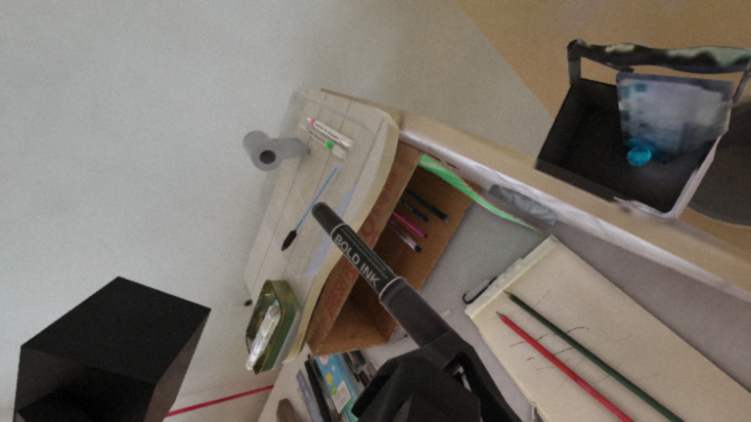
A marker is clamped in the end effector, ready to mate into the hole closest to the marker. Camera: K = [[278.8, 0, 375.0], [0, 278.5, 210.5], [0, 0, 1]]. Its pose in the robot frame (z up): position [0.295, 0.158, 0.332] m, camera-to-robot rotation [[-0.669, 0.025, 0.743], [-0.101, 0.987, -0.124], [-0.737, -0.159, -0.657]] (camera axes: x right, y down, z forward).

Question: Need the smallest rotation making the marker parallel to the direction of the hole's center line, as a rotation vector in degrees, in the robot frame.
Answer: [5, 9, 5]

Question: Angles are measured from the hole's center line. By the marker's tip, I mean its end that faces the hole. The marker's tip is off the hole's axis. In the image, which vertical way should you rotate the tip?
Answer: Down

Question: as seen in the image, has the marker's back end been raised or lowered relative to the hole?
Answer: it's been lowered.

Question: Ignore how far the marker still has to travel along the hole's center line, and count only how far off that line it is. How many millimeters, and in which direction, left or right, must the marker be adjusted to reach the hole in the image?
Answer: 3.2 mm, left

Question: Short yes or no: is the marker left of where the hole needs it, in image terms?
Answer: No

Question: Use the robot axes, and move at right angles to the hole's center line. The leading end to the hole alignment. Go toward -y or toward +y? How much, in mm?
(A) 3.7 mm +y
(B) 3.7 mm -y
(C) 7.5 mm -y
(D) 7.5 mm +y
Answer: D

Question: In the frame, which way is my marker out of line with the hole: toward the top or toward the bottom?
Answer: top

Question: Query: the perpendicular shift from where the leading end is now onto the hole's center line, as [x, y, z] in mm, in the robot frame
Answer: [4.2, 7.5, -1.3]

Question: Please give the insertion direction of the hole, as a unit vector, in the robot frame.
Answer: [0.87, -0.49, 0.00]
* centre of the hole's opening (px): (267, 157)
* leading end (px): (318, 207)
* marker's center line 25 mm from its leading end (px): (334, 225)
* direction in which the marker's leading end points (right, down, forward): [-0.61, -0.55, 0.56]
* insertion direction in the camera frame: [-0.53, -0.46, 0.71]

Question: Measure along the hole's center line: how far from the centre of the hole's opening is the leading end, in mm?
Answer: Can't tell exactly at this size: probably 142 to 179 mm. A closer look would help.
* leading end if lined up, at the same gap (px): (315, 217)
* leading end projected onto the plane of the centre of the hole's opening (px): (269, 150)
